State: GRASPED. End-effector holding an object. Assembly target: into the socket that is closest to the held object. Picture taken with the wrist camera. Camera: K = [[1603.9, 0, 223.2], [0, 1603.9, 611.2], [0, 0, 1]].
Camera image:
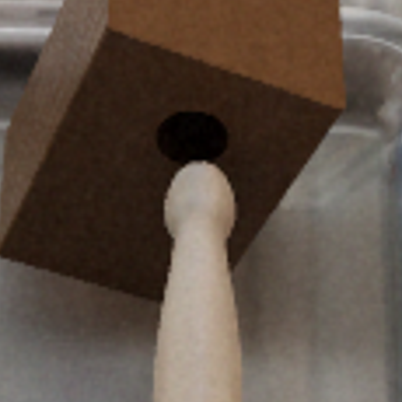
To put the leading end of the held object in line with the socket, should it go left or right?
left

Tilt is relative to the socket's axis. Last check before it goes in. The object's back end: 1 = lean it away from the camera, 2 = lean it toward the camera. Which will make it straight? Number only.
1

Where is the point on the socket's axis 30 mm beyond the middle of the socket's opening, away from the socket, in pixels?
x=190, y=256

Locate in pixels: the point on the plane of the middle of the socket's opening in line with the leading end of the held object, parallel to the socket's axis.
x=200, y=139

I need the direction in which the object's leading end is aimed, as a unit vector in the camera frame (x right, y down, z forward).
[0.00, -0.83, 0.56]

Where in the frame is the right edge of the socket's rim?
x=229, y=139

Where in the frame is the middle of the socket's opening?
x=192, y=138

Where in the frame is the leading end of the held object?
x=200, y=171

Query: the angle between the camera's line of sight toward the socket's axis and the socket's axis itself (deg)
45

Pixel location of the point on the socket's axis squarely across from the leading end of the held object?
x=191, y=170

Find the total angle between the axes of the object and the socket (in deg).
6
